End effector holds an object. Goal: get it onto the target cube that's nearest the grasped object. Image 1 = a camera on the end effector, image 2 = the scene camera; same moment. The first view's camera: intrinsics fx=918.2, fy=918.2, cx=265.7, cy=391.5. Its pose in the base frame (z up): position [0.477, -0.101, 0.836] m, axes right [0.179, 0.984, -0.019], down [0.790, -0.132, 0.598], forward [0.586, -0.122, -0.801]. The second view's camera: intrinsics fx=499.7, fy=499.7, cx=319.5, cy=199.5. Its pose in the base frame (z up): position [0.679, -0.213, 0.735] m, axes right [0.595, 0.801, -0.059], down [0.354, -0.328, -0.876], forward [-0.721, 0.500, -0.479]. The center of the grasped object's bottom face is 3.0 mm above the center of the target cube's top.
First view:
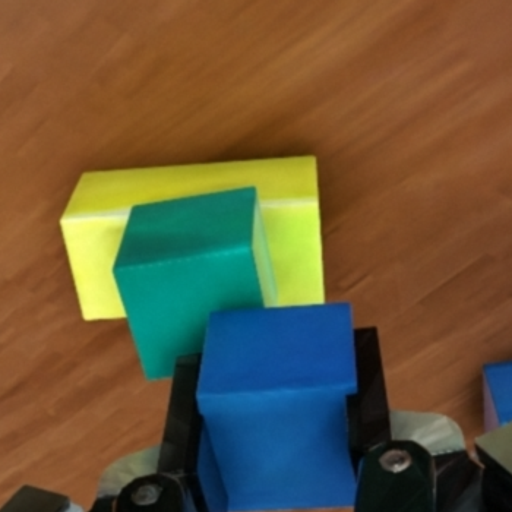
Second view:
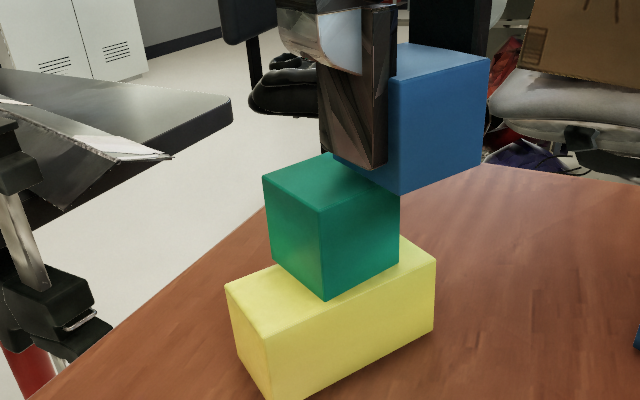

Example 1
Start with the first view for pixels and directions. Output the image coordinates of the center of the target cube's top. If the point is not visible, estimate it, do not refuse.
[196, 318]
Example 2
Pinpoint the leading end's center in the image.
[285, 365]
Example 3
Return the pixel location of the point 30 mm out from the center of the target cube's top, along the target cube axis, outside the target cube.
[183, 406]
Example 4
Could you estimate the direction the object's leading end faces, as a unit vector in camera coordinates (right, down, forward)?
[0.03, -0.60, 0.80]
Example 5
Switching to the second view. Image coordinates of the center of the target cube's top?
[329, 175]
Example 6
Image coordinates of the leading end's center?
[404, 162]
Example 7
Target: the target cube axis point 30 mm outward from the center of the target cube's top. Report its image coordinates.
[323, 70]
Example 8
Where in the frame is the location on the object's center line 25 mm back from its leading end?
[405, 73]
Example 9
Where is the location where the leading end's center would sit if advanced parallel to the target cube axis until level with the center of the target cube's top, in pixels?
[403, 171]
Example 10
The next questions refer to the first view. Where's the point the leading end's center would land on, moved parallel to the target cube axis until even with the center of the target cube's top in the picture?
[285, 357]
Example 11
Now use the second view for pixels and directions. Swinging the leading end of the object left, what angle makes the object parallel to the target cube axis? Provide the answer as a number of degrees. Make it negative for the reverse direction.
0
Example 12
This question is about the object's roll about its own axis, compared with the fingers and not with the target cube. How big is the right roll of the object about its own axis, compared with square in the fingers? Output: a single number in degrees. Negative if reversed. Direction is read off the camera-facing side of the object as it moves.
-6
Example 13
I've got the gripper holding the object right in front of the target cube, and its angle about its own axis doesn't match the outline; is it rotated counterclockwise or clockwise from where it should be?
It's rotated 5° clockwise from where it should be.
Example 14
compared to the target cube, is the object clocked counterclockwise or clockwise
clockwise
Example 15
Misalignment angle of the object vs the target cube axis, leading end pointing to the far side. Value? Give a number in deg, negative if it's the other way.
0
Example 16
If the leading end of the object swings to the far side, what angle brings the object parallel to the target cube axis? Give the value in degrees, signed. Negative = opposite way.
0
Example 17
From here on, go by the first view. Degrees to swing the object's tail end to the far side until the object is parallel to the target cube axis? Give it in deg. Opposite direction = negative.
0
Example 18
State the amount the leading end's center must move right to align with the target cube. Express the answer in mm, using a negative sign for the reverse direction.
-19.5
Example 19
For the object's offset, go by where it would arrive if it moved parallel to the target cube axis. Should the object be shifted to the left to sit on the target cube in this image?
Yes
